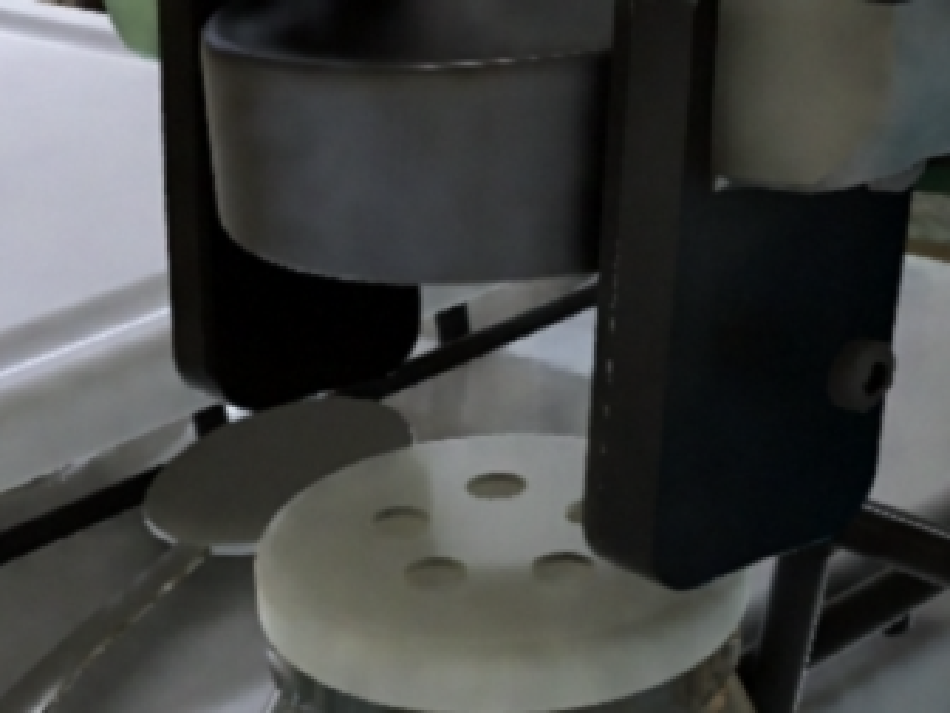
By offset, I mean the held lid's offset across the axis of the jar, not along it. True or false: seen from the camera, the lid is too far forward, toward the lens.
False

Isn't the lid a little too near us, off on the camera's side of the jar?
No

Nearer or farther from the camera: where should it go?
nearer

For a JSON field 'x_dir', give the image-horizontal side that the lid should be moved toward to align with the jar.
left
